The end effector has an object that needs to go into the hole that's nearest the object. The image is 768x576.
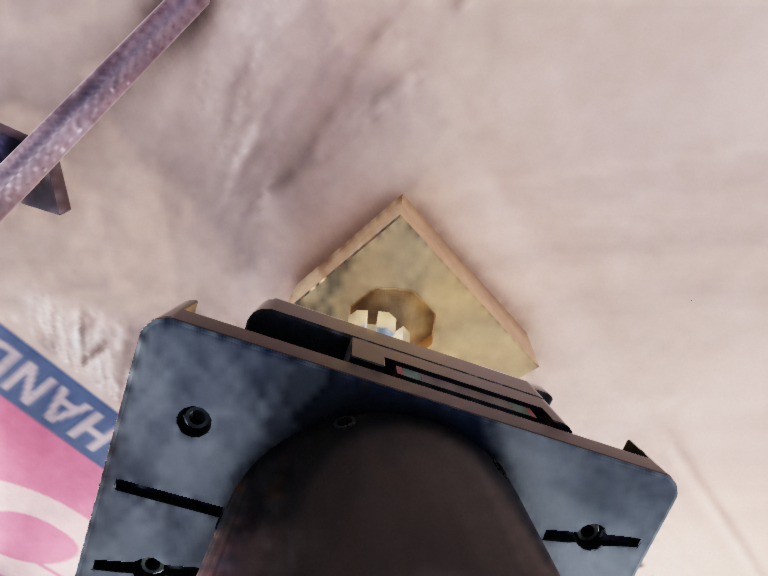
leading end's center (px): [371, 341]
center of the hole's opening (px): [391, 326]
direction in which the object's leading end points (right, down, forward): [0.07, -0.48, 0.88]
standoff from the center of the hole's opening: 2 mm
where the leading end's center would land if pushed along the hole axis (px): [372, 339]
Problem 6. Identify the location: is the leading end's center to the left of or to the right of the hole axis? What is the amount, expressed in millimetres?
7 mm left
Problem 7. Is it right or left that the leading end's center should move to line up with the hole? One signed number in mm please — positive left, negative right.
-7
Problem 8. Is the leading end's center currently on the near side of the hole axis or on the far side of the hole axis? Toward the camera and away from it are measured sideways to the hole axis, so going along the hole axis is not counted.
far side
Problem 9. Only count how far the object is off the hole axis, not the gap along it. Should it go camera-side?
Yes.
